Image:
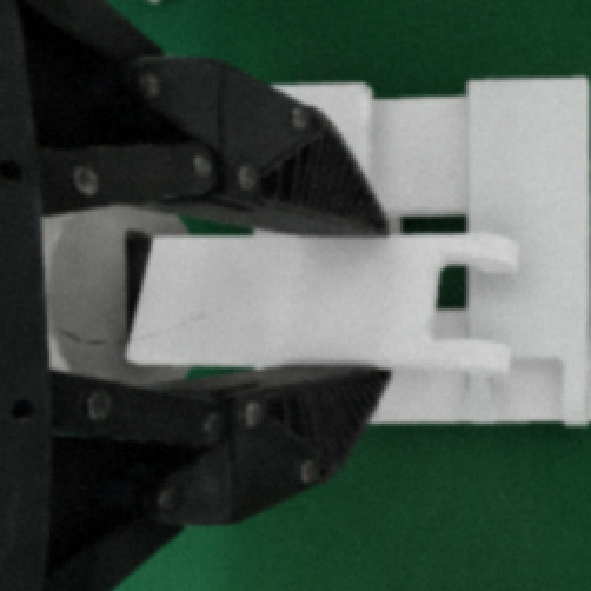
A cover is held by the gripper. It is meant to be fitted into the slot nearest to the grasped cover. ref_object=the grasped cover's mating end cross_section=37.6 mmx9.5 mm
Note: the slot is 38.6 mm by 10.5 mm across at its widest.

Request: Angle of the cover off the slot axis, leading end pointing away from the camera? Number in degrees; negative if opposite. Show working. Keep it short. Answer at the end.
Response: Leading end at [148, 301]
50 mm back along its center line: [311, 302]
If it were straight, that would be at [314, 302]
The difference has a component of 3.0 px toward the camera
At about 1.78 px/mm, that's 3.0 / 1.78 = 1.7 mm
Its tail end leans asin(1.7 / 50) = 2° that way, so its leading end points away from the camera
So: +2

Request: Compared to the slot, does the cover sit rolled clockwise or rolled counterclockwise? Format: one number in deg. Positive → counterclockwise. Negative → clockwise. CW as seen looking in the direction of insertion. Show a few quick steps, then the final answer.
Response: Across its leading end, its midline runs from [134, 363] to [162, 241]
Matched to the slot, that would run from [150, 365] to [147, 235]
So it's rolled about 18° clockwise
So: -18

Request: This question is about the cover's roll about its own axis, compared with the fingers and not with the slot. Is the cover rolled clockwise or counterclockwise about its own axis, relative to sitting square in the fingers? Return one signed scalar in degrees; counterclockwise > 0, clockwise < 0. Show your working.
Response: Across its leading end, its midline runs from [134, 363] to [162, 241]
Square in the fingers, that would run from [151, 365] to [146, 235]
So it's rolled about 20° clockwise
So: -20
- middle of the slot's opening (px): [140, 297]
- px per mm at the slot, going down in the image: 3.5
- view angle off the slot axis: 51°
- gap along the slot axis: 2.7 mm
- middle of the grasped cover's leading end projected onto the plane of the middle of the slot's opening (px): [140, 301]
